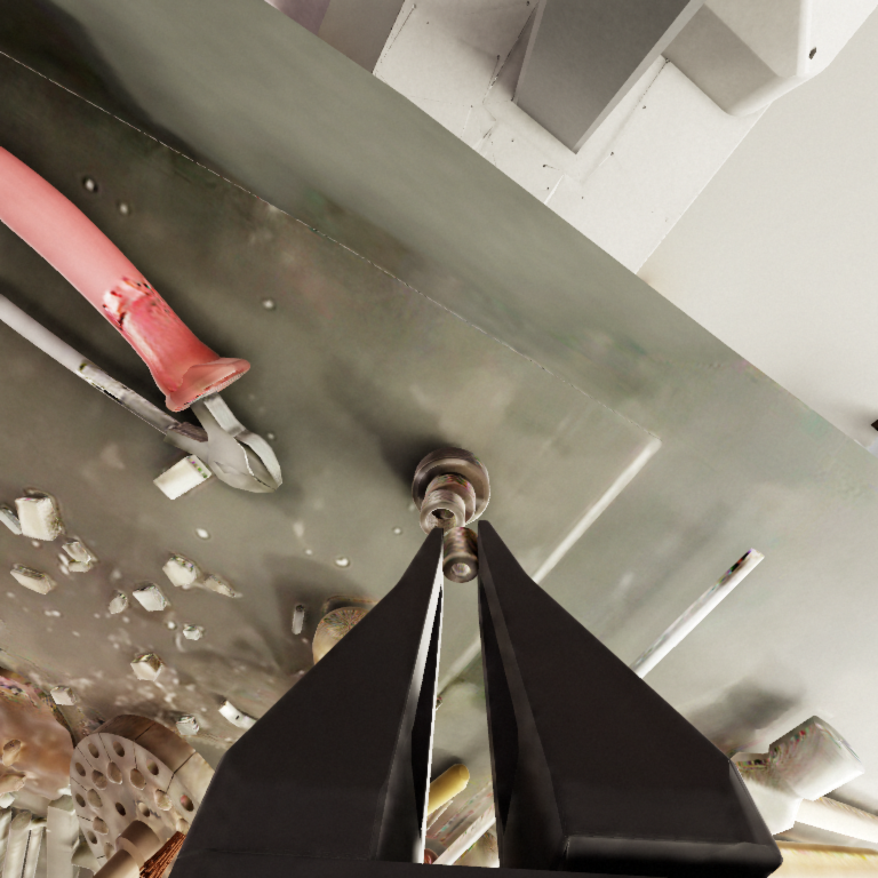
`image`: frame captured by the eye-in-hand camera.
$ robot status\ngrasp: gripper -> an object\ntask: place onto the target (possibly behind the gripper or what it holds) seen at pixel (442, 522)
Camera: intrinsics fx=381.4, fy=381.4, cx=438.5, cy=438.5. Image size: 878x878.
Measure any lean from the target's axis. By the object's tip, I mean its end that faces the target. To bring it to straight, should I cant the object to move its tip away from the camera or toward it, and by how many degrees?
Tip away from the camera, 7°

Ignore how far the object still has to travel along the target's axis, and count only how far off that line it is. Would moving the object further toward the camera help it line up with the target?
No

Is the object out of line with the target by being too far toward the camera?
Yes
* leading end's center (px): (460, 539)
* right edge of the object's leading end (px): (479, 540)
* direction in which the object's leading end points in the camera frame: [0.04, -0.48, 0.88]
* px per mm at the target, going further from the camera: 2.5
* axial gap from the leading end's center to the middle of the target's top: 12 mm
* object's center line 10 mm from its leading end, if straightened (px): (460, 560)
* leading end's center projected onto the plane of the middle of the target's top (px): (460, 516)
